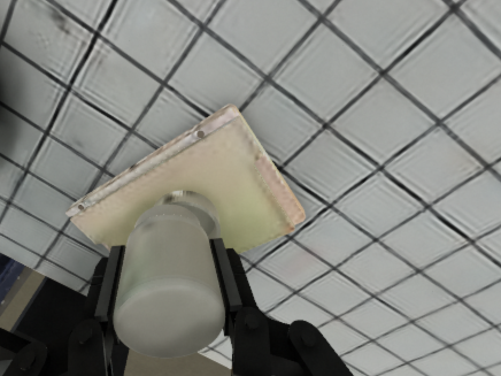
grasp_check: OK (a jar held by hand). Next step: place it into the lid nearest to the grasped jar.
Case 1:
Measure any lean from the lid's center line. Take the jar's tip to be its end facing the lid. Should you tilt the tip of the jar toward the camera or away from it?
toward

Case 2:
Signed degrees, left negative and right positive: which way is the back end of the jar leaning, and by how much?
+7°

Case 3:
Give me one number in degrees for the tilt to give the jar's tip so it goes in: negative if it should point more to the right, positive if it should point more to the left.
-7°

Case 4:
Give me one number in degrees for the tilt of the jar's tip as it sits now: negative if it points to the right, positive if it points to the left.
+7°

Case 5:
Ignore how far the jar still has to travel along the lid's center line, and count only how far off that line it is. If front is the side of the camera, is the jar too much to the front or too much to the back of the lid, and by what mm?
Too much to the front, 2.5 mm.

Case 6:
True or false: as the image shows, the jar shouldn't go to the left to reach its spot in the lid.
True
